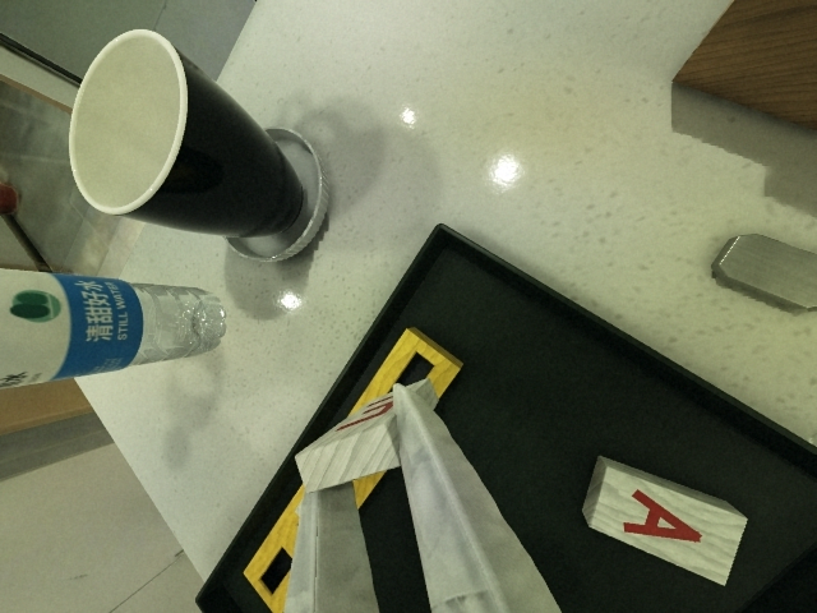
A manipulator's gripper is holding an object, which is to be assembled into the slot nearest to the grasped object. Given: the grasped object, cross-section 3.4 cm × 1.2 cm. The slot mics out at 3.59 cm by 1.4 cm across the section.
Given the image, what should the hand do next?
Roll the object 31 degrees counterclockwise, as seen from its rear end. Move the object 7.2 mm left. Then slide it straight in.
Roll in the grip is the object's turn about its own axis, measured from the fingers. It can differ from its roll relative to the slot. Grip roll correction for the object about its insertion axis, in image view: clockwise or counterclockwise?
counterclockwise
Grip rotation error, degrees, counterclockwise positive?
-14°
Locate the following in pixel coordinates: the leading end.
[404, 400]
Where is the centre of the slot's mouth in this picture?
[408, 382]
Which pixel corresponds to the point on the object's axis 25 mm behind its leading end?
[384, 420]
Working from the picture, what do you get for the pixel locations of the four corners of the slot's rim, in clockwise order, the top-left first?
[415, 351], [435, 365], [402, 412], [384, 397]
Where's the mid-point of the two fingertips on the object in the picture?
[367, 427]
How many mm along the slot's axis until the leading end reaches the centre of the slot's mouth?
31.0 mm
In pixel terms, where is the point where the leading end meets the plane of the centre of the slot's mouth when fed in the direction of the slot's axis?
[420, 384]
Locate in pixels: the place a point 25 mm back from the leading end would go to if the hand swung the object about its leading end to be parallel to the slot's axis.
[384, 420]
